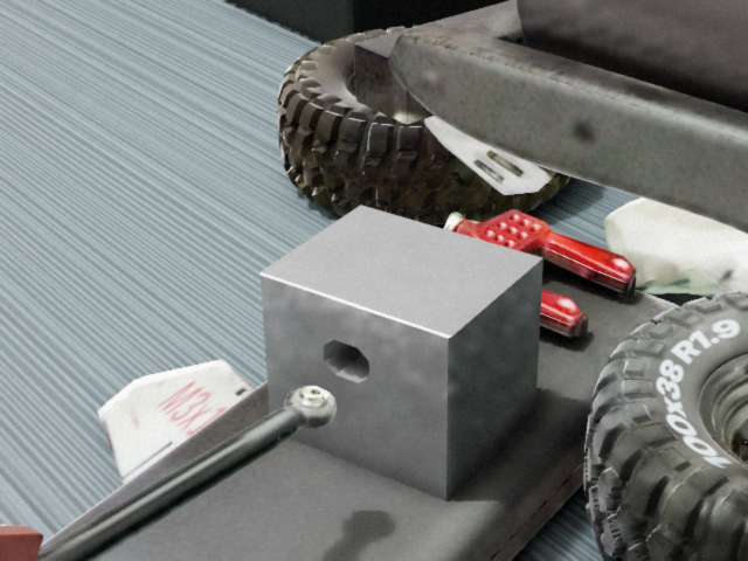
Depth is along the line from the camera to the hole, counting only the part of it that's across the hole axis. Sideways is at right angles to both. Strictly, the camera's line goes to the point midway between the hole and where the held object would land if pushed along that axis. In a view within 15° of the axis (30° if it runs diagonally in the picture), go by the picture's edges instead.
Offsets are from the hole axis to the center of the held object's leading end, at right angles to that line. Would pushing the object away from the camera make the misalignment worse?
No
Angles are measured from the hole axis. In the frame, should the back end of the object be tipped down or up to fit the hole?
down
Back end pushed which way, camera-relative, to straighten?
Away from the camera.
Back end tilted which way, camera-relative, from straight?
Toward the camera.
